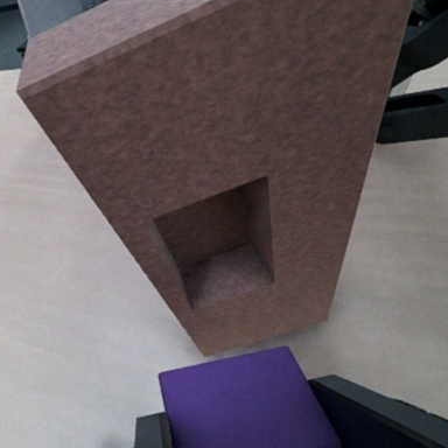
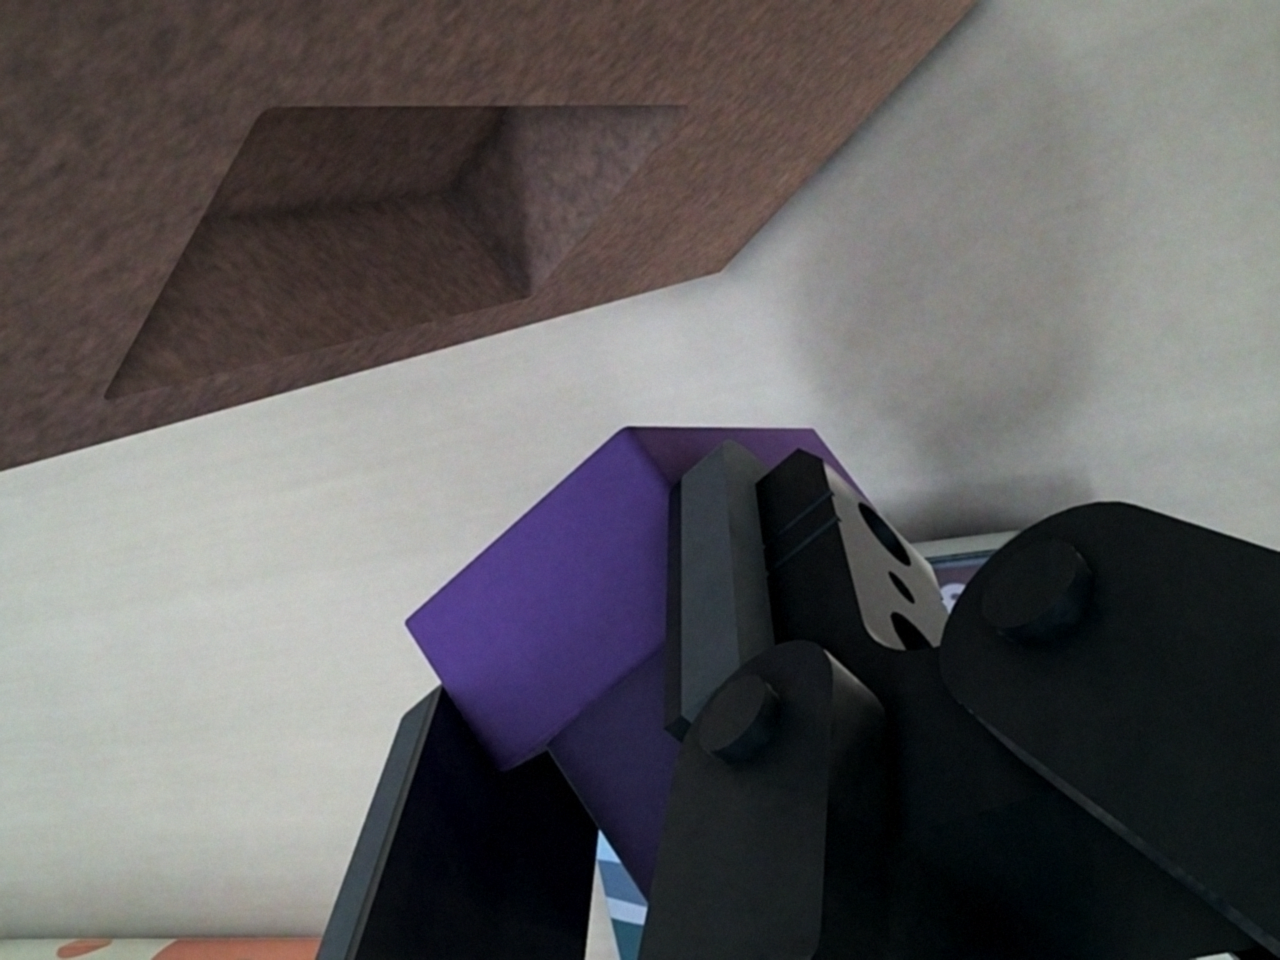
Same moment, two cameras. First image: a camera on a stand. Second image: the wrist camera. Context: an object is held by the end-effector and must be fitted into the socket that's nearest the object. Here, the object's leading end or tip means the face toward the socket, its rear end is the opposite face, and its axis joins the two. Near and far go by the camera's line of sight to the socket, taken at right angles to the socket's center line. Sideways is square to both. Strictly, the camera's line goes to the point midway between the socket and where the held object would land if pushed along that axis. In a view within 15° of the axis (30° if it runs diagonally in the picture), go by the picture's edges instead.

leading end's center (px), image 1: (219, 404)
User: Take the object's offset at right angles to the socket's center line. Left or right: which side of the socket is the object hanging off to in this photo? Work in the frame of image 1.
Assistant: left
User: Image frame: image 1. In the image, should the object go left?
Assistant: No
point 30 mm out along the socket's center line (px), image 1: (271, 365)
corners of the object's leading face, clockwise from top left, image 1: (157, 372), (288, 344), (259, 426), (172, 445)
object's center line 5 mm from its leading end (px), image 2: (664, 542)
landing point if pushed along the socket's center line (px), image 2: (482, 312)
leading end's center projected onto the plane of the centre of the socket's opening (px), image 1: (185, 301)
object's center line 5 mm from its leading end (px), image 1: (226, 426)
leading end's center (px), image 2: (640, 509)
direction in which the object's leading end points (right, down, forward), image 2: [-0.57, -0.79, 0.23]
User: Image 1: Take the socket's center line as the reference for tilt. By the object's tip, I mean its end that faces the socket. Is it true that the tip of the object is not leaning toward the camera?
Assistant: Yes
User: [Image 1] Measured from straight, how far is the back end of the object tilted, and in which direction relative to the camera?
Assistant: 6.8°, toward the camera
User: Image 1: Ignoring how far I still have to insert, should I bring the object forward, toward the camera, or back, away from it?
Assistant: I should bring it forward.
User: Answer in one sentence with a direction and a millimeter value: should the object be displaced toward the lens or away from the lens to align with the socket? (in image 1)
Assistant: It should be displaced 22.0 mm toward the lens.
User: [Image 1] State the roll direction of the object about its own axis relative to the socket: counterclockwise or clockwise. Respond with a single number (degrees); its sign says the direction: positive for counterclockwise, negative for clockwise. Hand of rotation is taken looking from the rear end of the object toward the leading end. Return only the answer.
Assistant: -13.5
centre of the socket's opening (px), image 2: (439, 231)
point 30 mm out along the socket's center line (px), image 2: (627, 464)
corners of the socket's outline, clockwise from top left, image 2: (263, 106), (690, 104), (531, 297), (99, 402)
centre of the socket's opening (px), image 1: (221, 258)
